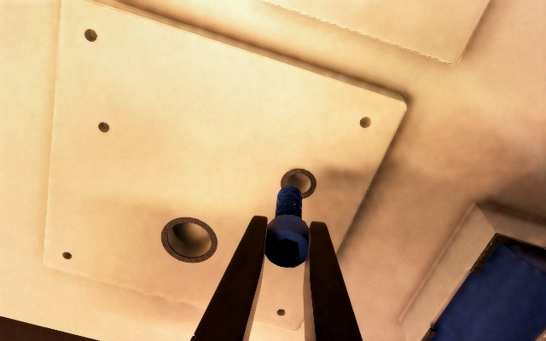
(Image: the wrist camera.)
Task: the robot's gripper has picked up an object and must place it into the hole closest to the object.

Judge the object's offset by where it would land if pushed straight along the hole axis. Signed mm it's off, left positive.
3 mm
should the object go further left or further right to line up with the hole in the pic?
further right
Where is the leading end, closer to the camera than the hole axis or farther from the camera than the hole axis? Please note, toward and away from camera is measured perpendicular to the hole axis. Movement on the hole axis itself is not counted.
Closer
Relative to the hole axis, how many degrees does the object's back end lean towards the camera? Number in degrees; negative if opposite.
-0.5
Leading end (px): (289, 196)
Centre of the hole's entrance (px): (298, 184)
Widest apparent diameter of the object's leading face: 25 px
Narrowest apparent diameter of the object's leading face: 21 px
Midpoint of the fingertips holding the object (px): (283, 223)
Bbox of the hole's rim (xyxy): [285, 173, 310, 194]
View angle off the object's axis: 31.8°
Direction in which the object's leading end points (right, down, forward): [0.06, -0.47, 0.88]
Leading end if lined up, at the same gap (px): (298, 202)
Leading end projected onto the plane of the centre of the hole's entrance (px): (290, 179)
